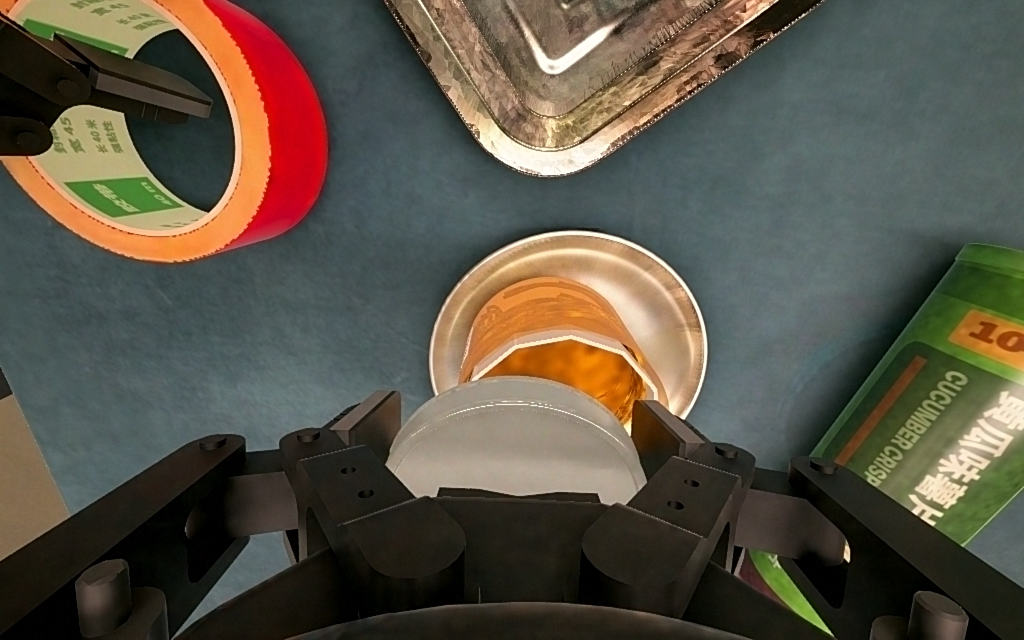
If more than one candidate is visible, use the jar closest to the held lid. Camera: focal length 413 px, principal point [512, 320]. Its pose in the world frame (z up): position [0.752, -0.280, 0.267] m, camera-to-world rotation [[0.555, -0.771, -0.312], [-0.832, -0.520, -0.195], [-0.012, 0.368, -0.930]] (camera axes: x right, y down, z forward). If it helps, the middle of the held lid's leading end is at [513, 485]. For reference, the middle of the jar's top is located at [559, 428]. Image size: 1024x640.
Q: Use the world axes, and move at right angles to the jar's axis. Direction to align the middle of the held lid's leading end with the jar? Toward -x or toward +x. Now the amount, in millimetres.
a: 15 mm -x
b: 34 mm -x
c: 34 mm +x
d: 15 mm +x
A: d
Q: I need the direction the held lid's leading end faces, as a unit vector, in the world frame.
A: [0.00, 0.01, -1.00]
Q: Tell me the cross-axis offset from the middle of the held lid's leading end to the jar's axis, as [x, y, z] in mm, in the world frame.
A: [15.4, -10.8, 0.0]
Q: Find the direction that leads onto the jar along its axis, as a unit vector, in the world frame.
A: [0.00, 0.00, -1.00]
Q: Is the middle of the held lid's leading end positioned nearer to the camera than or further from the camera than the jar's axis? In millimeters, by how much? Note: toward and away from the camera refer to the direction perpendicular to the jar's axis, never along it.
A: 5 mm further
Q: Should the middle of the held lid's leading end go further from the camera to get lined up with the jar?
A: no
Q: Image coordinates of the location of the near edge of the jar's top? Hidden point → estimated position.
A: [555, 336]
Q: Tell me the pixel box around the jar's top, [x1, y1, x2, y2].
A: [459, 336, 661, 506]
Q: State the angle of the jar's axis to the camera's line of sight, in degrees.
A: 37
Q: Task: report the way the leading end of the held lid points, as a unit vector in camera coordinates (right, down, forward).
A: [0.01, -0.38, 0.93]
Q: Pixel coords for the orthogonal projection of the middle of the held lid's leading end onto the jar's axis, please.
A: [566, 469]
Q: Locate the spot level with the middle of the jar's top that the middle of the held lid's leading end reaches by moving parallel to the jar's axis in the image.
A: [513, 443]
